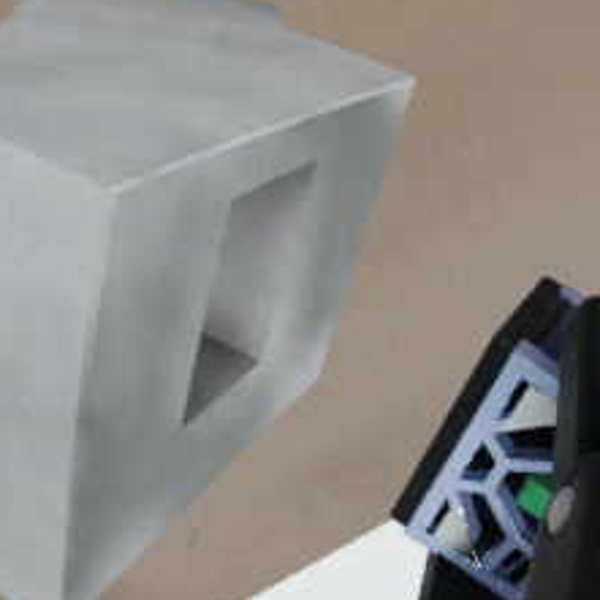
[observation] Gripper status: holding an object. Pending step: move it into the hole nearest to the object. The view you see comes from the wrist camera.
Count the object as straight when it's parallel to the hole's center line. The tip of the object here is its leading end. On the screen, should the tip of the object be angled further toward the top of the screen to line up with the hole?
No
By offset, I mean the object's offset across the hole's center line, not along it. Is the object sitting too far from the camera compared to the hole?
Yes
